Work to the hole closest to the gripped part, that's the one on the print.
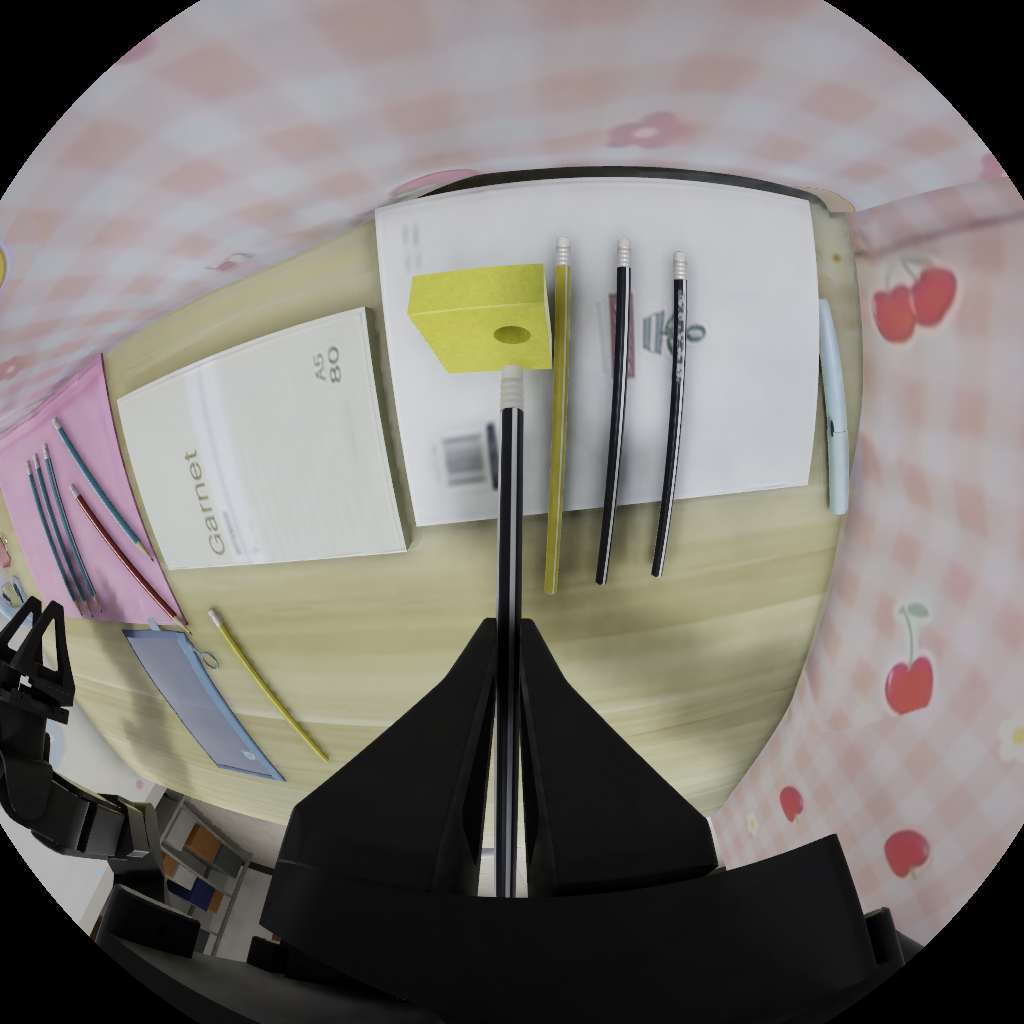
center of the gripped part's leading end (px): (512, 368)

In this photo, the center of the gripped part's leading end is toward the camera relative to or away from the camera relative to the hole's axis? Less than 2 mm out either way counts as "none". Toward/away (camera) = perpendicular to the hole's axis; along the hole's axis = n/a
none

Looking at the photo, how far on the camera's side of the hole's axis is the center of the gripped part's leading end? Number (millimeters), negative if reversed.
-0.2
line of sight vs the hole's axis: 60.2°

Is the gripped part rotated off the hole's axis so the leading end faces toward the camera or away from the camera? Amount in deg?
4.2° away

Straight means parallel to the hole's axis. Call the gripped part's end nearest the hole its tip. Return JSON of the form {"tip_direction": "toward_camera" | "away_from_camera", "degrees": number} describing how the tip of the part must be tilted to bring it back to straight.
{"tip_direction": "toward_camera", "degrees": 4.2}
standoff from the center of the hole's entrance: 11.9 mm
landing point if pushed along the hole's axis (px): (513, 335)

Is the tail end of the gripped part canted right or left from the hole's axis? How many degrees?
0.3° right
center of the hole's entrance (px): (512, 335)
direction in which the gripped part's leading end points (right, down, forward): [0.01, -0.99, 0.17]
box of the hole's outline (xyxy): [493, 325, 530, 344]
